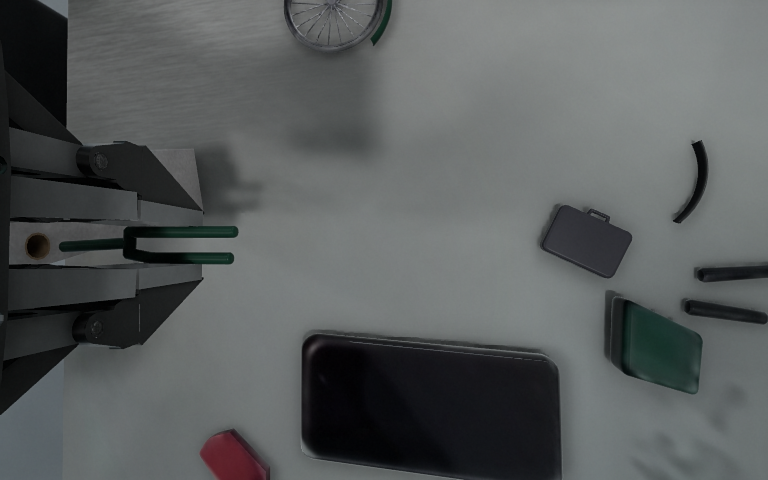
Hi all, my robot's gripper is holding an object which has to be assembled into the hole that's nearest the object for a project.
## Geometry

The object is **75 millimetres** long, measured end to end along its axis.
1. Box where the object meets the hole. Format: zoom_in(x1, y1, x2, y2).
zoom_in(0, 180, 150, 330)
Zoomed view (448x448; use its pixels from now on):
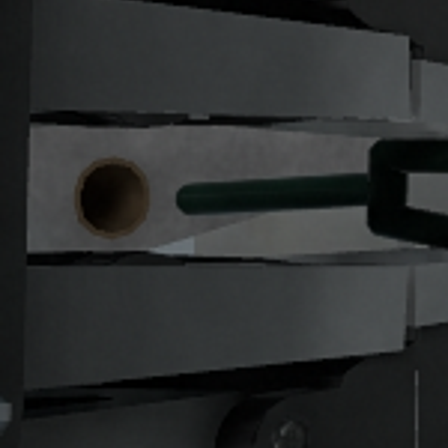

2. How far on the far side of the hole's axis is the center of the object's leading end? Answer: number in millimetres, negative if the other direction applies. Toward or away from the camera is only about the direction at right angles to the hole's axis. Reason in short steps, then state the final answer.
Leading end at [186, 199], hole at [113, 197]
Gap along the axis ≈ 13.1 mm
Pushed straight in, it lands at [101, 200]
Its miss has a component of 11.7 px closer to the camera
Scale that way ≈ 7.47 px/mm
Offset = 11.7 / 7.47 = 1.6 mm
Answer: -1.6

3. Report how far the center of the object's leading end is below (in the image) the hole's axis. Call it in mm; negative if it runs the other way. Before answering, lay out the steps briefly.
Leading end at [186, 199], hole at [113, 197]
Gap along the axis ≈ 13.1 mm
Pushed straight in, it lands at [101, 200]
Its miss has a component of 2.4 px down in the image
Scale that way ≈ 7.35 px/mm
Offset = 2.4 / 7.35 = 0.3 mm
Answer: +0.3

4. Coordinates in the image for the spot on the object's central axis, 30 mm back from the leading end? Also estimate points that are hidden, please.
[384, 197]

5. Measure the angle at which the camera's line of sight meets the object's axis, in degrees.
42°

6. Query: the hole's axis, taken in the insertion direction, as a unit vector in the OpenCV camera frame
[-0.99, 0.01, 0.14]

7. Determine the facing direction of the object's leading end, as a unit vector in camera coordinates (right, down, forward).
[-0.99, 0.01, 0.16]

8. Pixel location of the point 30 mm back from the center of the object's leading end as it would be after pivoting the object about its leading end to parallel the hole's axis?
[387, 197]
